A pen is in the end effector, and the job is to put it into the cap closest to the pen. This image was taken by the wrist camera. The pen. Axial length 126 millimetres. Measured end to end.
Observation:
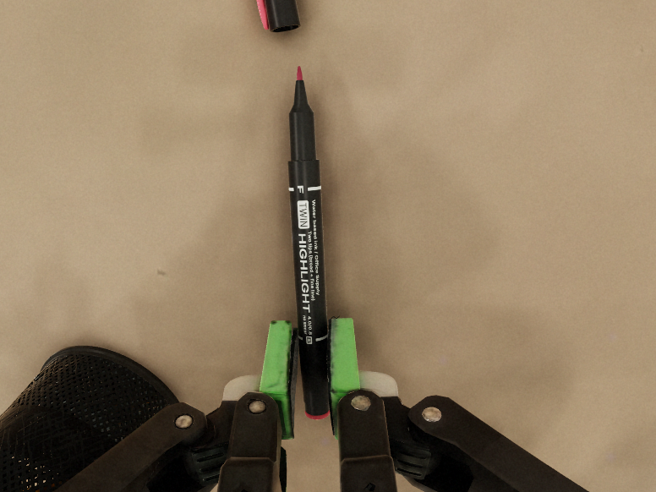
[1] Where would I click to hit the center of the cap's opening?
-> [285, 28]
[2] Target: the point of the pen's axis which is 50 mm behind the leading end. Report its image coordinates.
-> [306, 217]
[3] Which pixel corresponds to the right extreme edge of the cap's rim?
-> [298, 26]
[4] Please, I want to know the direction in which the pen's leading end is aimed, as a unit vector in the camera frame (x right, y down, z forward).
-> [-0.05, -0.99, -0.12]
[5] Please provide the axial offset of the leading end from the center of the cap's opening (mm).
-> 13.8 mm
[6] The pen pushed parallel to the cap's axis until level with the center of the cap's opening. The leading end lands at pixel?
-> [291, 25]
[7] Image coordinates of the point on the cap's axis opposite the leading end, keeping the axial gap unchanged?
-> [292, 67]
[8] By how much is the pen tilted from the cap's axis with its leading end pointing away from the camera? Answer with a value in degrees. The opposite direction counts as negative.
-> 6
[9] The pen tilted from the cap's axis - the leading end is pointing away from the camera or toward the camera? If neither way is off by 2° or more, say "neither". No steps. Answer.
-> Away
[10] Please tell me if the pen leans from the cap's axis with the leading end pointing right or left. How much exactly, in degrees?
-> Right, 8°
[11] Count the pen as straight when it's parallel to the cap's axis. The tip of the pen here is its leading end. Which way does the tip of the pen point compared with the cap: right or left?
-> Right
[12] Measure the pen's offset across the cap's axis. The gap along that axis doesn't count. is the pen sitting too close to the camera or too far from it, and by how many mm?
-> too close to the camera, 3.2 mm
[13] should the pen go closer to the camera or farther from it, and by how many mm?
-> farther from the camera, 3.2 mm
